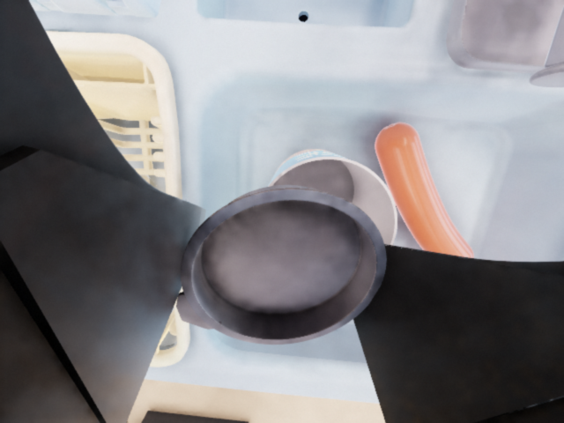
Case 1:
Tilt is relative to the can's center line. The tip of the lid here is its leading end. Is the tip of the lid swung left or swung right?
It's swung left.
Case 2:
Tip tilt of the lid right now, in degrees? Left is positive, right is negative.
+6°
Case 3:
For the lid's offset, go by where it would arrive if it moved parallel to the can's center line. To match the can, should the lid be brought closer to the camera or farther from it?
Closer
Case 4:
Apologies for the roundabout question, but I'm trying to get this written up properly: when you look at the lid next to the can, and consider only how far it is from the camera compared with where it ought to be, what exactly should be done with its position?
Move it closer to the camera
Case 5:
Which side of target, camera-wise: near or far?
Far.
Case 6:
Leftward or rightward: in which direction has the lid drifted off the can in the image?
Leftward
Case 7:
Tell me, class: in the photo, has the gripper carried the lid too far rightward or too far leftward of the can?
It has carried it too far leftward.
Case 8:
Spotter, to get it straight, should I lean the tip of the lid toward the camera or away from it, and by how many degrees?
Away from the camera, 14°
